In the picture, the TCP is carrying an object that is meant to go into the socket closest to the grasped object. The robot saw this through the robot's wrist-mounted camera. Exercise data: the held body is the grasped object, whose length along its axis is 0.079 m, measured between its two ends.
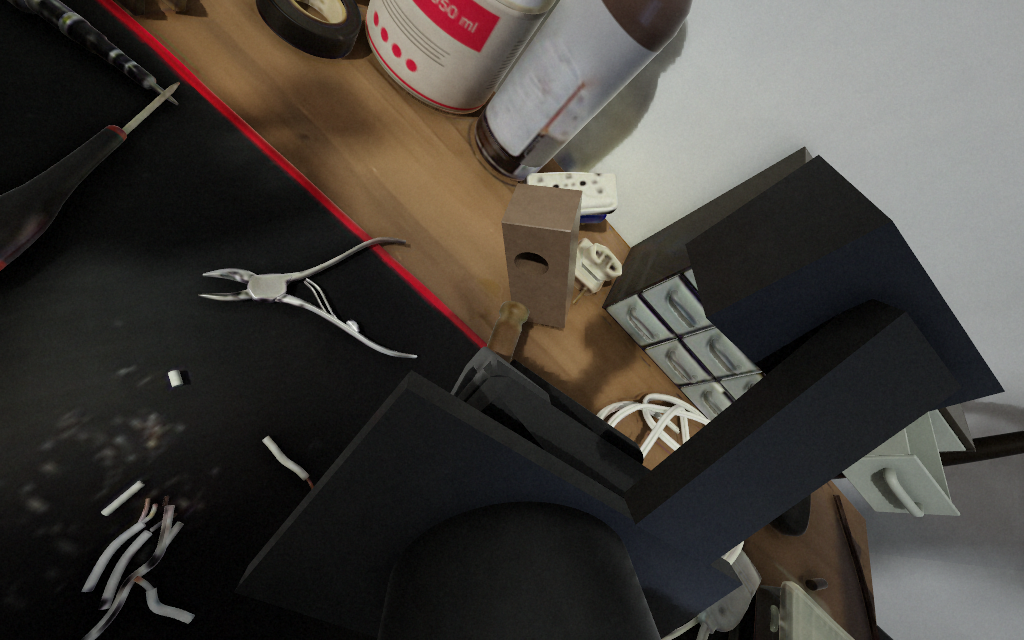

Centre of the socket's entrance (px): [531, 264]
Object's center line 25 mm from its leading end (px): [502, 347]
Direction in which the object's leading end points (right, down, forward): [0.27, -0.80, 0.54]
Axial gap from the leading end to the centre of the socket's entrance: 34.0 mm
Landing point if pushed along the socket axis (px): [531, 261]
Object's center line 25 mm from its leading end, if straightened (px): [502, 348]
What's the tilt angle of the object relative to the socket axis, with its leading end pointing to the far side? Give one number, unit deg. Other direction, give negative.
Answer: 1
